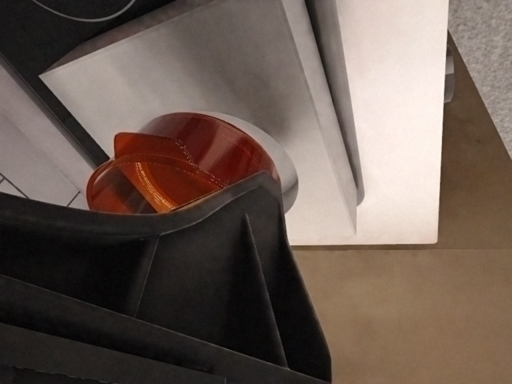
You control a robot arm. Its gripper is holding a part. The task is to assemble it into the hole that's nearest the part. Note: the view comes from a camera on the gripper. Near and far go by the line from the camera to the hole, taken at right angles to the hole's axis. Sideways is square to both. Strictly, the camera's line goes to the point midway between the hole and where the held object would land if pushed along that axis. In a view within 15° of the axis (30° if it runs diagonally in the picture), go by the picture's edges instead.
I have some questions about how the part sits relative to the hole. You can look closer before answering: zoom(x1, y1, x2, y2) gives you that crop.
zoom(0, 10, 310, 320)
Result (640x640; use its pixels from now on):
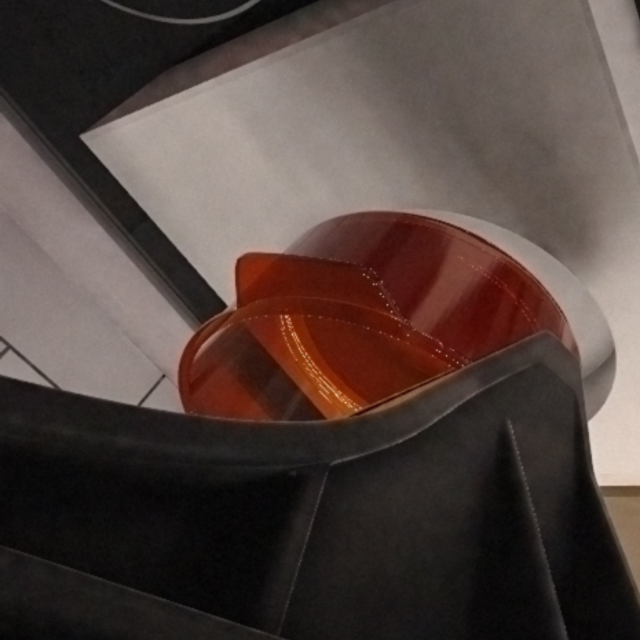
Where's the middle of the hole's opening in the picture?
(455, 348)
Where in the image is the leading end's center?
(428, 345)
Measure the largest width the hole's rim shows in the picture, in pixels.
328
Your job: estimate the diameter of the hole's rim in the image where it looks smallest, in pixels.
219
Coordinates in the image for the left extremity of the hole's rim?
(301, 282)
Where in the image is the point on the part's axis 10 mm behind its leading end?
(414, 372)
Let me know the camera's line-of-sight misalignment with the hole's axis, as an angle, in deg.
49
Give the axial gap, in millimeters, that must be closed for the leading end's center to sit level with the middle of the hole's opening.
3 mm
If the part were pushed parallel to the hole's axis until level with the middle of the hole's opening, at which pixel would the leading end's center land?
(431, 338)
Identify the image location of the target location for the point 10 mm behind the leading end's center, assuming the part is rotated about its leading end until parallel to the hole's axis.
(415, 373)
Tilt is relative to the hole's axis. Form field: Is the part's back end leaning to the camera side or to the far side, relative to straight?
The back end leans 2° to the camera side.
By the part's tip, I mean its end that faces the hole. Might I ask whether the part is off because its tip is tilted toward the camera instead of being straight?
No
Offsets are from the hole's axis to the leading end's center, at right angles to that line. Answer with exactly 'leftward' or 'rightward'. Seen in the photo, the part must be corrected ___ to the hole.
rightward
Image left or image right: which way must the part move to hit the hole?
Image right
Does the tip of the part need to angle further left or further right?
Further left
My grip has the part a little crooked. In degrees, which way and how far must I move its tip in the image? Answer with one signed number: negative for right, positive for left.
2°
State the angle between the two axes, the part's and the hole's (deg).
3
